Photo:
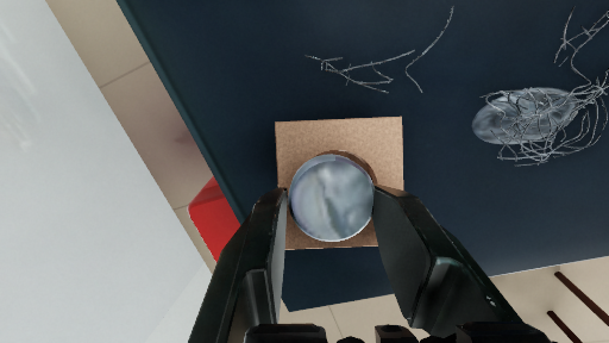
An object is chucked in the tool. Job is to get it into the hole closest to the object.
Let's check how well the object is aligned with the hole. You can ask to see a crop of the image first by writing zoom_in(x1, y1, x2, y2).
zoom_in(220, 90, 420, 290)
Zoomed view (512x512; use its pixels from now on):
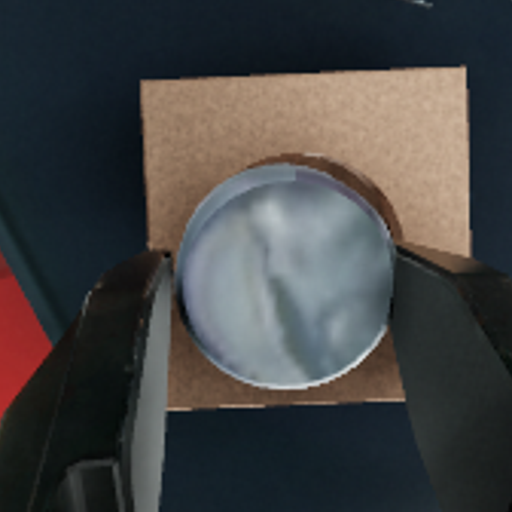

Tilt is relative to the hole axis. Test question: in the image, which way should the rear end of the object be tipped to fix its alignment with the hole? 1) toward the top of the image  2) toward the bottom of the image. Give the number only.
1

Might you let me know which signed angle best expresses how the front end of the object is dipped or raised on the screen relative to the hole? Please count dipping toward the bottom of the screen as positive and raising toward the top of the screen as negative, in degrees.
-7°

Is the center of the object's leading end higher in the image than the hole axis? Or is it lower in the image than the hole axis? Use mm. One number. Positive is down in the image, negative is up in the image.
0.3

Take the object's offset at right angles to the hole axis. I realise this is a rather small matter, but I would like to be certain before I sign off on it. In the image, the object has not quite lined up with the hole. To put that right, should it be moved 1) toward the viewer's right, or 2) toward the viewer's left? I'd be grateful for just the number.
1

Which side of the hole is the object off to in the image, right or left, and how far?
Left, 4.3 mm
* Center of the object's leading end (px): [279, 264]
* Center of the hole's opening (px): [299, 259]
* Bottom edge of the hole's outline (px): [298, 364]
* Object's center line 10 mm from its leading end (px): [285, 280]
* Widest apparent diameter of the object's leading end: 202 px
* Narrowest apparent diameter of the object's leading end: 195 px
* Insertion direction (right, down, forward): [0.00, -0.05, 1.00]
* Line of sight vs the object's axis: 16 degrees
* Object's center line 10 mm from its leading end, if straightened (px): [285, 273]
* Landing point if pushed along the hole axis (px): [277, 260]
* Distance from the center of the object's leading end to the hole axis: 4.3 mm
